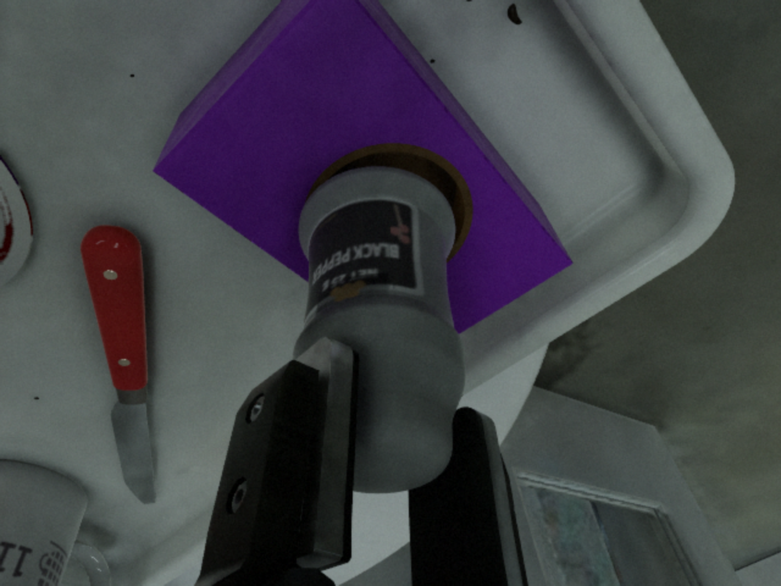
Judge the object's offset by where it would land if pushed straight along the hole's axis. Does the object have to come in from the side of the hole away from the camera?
No
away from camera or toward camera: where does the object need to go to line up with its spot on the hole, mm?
away from camera, 1.0 mm
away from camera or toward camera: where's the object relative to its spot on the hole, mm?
toward camera, 1.0 mm
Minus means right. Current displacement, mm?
3.7 mm
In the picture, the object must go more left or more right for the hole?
More right
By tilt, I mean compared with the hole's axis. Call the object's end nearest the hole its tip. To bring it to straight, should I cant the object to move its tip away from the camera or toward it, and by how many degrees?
Tip away from the camera, 4°
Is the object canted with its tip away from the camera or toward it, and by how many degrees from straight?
Tip toward the camera, 4°
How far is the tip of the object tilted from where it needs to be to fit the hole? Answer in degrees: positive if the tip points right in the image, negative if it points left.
+5°
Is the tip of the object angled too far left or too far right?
Too far right
